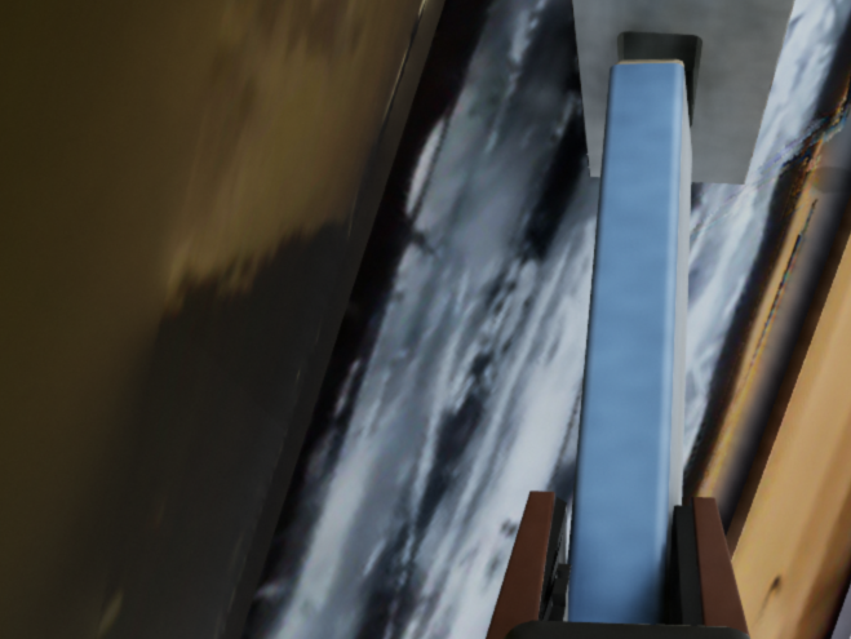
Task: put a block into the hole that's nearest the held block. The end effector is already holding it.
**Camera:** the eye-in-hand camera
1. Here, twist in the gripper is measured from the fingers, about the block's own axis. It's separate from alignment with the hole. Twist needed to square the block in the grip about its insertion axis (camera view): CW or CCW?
CW
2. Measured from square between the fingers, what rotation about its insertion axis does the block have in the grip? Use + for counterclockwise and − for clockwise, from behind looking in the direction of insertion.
9°
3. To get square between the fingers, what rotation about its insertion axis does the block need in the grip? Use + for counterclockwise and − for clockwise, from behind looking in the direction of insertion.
-9°
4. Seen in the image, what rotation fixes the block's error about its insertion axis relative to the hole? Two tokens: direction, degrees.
clockwise 7
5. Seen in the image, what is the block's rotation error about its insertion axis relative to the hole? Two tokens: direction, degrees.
anticlockwise 7
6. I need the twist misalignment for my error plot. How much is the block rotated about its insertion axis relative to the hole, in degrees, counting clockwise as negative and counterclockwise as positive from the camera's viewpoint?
7°
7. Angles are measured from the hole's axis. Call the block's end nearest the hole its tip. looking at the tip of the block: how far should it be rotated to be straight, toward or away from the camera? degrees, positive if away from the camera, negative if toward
-4°
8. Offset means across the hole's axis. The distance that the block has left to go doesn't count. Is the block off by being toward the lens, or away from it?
Away from the lens, 2 mm.
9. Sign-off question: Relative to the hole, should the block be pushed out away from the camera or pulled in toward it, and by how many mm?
In toward the camera, 2 mm
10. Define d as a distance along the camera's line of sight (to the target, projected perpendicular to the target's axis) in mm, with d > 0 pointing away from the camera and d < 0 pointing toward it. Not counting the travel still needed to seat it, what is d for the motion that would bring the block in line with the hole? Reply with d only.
-2
